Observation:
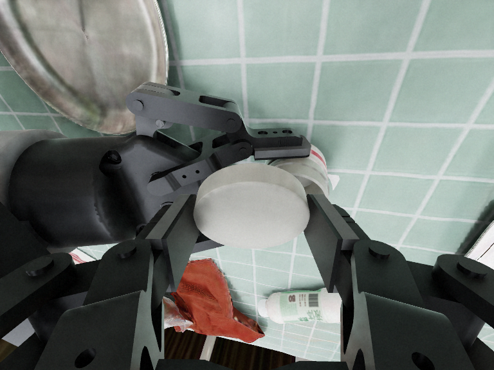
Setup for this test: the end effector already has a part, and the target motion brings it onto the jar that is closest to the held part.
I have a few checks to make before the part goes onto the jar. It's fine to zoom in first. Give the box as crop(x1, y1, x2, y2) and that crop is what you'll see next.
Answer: crop(150, 40, 380, 270)
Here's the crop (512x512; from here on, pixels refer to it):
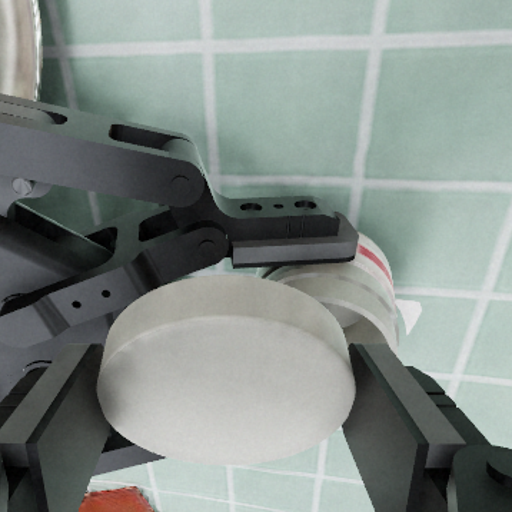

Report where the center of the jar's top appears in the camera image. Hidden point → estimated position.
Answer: (315, 361)

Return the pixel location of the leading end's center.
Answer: (225, 364)

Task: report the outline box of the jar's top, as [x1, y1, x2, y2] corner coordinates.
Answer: [239, 295, 399, 415]

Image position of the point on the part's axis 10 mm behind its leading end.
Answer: (225, 401)

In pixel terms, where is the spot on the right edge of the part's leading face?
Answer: (343, 366)

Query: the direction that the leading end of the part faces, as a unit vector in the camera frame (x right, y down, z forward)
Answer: [0.01, -0.73, 0.69]

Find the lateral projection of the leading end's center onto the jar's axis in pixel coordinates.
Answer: (308, 443)

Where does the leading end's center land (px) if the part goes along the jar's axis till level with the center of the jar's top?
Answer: (248, 291)

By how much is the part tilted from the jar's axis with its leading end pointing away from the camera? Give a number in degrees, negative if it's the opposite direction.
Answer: -9

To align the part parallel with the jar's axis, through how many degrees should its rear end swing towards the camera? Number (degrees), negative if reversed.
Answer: 9

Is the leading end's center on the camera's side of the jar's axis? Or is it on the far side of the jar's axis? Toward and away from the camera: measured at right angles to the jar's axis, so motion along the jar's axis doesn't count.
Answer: camera's side

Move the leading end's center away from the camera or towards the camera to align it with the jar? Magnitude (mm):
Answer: 21 mm away

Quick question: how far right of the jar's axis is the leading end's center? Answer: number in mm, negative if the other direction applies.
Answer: -22

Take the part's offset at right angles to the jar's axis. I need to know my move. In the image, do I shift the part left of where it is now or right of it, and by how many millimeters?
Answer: Right of it, 22 mm

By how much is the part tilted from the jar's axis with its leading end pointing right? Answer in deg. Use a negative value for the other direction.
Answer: -12

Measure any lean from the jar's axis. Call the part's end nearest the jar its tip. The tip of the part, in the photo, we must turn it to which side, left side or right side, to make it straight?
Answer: right
